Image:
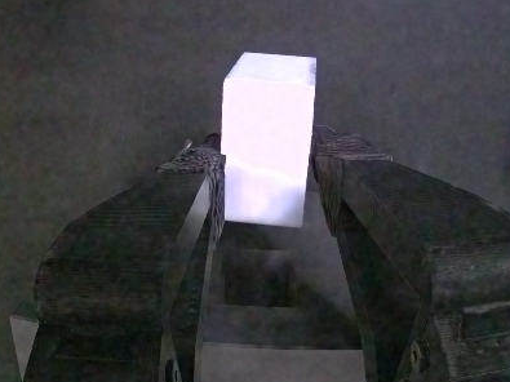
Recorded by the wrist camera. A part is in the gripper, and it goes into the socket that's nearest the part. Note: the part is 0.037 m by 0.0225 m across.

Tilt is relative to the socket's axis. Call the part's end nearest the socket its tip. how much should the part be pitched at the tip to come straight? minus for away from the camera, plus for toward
+8°
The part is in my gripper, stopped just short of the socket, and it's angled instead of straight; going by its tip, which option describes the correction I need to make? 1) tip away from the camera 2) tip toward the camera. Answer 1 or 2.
2
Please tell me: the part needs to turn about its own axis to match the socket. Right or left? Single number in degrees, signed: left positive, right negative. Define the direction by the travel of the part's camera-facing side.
-5
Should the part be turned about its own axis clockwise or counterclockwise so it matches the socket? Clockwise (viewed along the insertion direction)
counterclockwise
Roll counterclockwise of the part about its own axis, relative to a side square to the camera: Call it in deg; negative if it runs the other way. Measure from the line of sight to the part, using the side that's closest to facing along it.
-4
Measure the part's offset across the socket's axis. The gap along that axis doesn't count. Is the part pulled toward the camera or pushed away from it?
pulled
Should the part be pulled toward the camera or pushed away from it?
pushed
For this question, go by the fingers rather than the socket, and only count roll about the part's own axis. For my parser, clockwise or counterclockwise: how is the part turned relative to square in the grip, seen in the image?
clockwise
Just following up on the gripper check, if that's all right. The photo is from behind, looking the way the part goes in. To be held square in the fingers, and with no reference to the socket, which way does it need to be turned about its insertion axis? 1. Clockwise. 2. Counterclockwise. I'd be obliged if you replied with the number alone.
2
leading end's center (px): (266, 195)
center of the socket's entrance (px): (257, 274)
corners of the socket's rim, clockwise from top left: (224, 247), (292, 250), (298, 307), (214, 303)
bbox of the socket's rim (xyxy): [214, 247, 298, 307]
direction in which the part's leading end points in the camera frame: [-0.06, 0.97, 0.25]
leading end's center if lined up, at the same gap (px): (261, 193)
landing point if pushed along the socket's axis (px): (262, 278)
